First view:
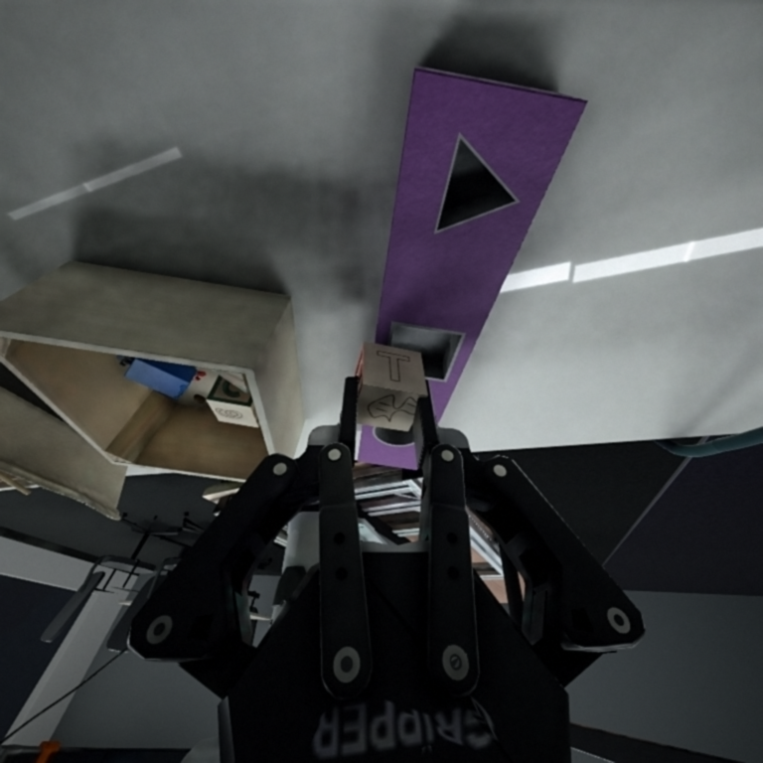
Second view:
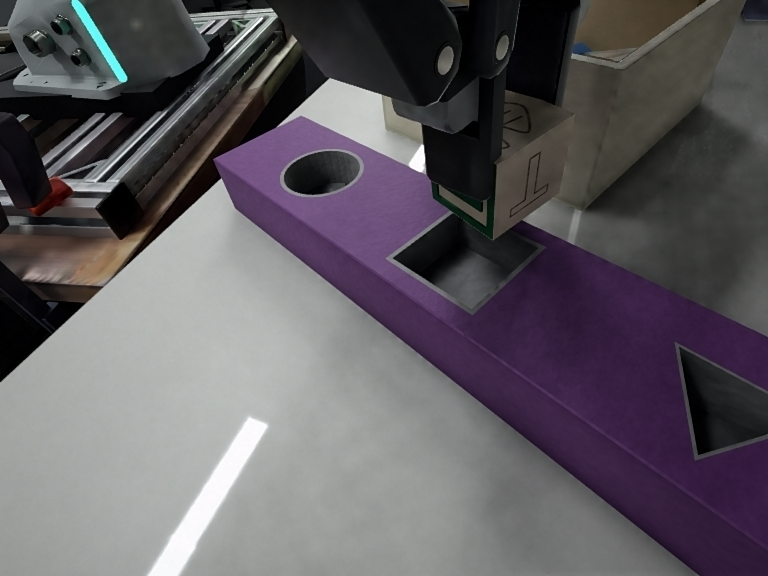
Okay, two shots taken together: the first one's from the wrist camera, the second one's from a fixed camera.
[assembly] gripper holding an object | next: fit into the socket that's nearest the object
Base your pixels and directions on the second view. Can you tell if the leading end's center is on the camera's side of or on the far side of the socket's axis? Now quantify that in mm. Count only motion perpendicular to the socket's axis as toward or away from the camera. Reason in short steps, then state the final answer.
The second view: leading end at (493, 196), socket at (464, 253)
The first view: leading end at (385, 366), socket at (421, 354)
Let g be the gap along the axis, d the offset away from the second view's camera, and s the offset to the right in the second view
s ≈ 8.2 mm
In the second view it looks 19.6 mm out along the axis: 0.72 g + 0.69 d - 0.03 s = 19.6
In the first view it looks -19.1 mm across the axis (right is positive): -0.92 d - 0.38 s = -19.1
Solving: g = 10.9 mm, d = 17.4 mm
Answer: far side, 17.4 mm
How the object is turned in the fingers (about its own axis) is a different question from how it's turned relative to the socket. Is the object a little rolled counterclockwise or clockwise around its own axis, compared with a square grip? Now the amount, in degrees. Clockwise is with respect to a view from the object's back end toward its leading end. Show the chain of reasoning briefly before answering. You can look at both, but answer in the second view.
Across its leading end, its midline runs from (464, 177) to (526, 217)
Square in the fingers, that would run from (458, 182) to (532, 212)
So it's rolled about 12° clockwise
Answer: clockwise, 12 degrees
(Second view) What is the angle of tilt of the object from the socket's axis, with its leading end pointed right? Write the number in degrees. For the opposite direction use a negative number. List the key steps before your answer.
Leading end at (493, 196)
10 mm back along its center line: (495, 172)
If it were straight, that would be at (496, 170)
The difference has a component of 1.2 px left
At about 3.18 px/mm, that's 1.2 / 3.18 = 0.4 mm
Its back end leans asin(0.4 / 10) = 2° that way, so its leading end points right
Answer: 2
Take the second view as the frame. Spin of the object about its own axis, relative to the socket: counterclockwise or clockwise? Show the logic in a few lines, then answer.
Across its leading end, its midline runs from (464, 177) to (526, 217)
Matched to the socket, that would run from (460, 180) to (530, 213)
So it's rolled about 8° clockwise
Answer: clockwise
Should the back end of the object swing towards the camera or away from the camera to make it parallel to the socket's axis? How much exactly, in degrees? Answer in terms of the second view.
away, 5 degrees
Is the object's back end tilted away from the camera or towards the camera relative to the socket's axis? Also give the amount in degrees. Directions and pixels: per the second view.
towards, 5 degrees
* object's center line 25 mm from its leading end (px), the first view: (386, 402)
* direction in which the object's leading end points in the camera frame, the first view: [-0.01, -0.72, 0.69]
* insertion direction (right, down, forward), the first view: [0.09, -0.73, 0.68]
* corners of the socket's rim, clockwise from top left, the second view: (392, 258), (459, 207), (538, 247), (470, 309)
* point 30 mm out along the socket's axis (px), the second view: (468, 177)
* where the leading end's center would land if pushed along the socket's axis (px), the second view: (491, 221)
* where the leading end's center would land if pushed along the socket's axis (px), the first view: (386, 353)
